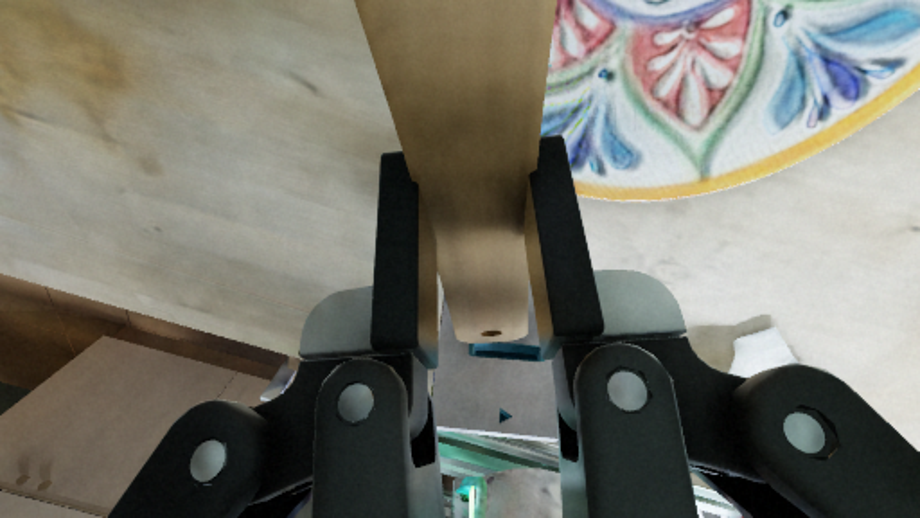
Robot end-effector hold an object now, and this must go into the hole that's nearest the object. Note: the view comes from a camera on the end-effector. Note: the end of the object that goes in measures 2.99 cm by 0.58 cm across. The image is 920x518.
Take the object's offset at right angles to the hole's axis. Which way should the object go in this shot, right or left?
It should go right.
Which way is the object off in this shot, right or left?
It's off to the left.
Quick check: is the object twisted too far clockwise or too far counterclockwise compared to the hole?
counterclockwise
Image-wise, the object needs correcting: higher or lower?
Lower
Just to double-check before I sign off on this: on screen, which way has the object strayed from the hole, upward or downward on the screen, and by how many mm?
Upward, 4.6 mm
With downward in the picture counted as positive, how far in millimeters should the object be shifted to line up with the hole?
+4.6 mm
